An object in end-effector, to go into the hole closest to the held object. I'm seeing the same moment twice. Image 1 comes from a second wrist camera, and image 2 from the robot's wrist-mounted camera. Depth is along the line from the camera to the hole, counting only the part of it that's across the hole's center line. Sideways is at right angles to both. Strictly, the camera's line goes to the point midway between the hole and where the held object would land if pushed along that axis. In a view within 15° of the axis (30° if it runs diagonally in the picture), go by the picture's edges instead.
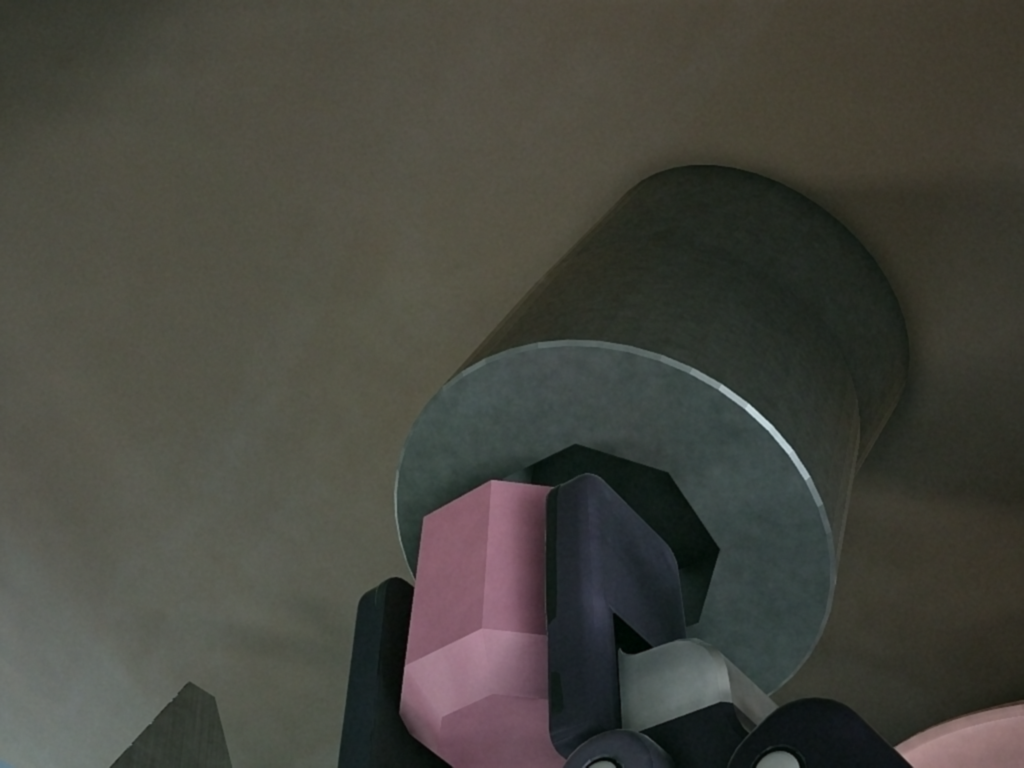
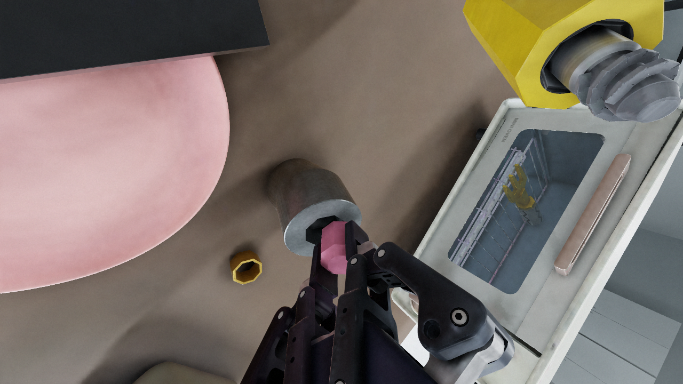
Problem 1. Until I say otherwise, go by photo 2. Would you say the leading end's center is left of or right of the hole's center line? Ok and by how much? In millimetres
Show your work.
Leading end at (339, 235), hole at (325, 230)
Gap along the axis ≈ 7.3 mm
Pushed straight in, it lands at (336, 228)
Its miss has a component of 11.1 px right
Scale that way ≈ 1.25 px/mm
Offset = 11.1 / 1.25 = 8.9 mm
Answer: Right, 8.9 mm
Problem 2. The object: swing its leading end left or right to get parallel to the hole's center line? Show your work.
Leading end at (339, 235)
30 mm back along its center line: (341, 265)
If it were straight, that would be at (354, 267)
The difference has a component of 11.3 px left
At about 1.47 px/mm, that's 11.3 / 1.47 = 7.7 mm
Its rear end leans asin(7.7 / 30) = 15° that way, so its leading end points right
Answer: Left
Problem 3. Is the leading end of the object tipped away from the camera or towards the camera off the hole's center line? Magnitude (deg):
Away, 15 degrees
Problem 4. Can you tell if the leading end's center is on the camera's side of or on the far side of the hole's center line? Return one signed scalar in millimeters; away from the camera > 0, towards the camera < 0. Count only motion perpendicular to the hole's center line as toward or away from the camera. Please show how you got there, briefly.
Photo 2: leading end at (339, 235), hole at (325, 230)
Photo 1: leading end at (521, 556), hole at (600, 550)
Let g be the gap along the axis, d the offset away from photo 2's camera, and s the offset to the right in photo 2
s ≈ 8.9 mm
In photo 2 it looks 7.6 mm out along the axis: 0.79 g + 0.61 d - 0.02 s = 7.6
In photo 1 it looks 5.7 mm out along the axis: 0.61 g - 0.69 d + 0.4 s = 5.7
Solving: g = 7.3 mm, d = 3.3 mm
Answer: 3.3
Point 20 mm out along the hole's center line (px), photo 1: (558, 636)
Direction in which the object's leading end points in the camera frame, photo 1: [0.03, -0.62, 0.79]
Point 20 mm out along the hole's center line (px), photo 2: (333, 250)
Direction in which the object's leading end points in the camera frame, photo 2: [-0.05, -0.51, 0.86]
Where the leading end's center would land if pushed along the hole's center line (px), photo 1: (537, 528)
